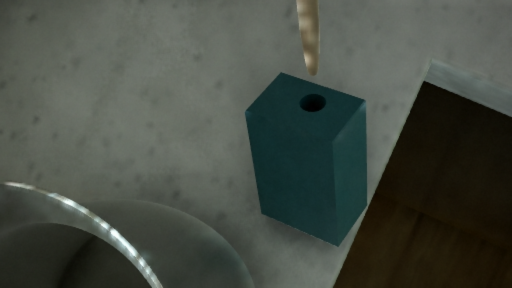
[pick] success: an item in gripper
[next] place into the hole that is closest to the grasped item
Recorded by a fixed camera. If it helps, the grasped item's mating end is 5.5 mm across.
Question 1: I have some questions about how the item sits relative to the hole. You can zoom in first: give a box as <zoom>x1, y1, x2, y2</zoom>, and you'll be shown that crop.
<zoom>190, 0, 410, 220</zoom>
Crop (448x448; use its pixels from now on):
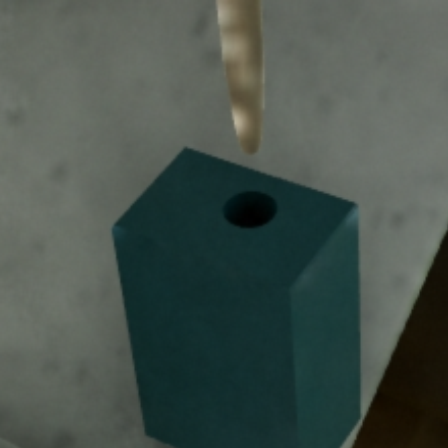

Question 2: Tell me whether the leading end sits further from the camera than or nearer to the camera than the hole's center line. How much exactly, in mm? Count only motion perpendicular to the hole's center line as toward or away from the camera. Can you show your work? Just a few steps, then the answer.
Leading end at [251, 151], hole at [250, 209]
Gap along the axis ≈ 17.8 mm
Pushed straight in, it lands at [258, 248]
Its miss has a component of 40.1 px nearer to the camera
Scale that way ≈ 4.7 px/mm
Offset = 40.1 / 4.7 = 8.5 mm
Answer: 8.5 mm nearer

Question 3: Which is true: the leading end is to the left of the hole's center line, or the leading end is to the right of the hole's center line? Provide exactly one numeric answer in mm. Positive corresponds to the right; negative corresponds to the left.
0.8

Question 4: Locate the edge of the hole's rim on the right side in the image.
[277, 207]

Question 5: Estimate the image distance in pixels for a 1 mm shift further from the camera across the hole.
4.6
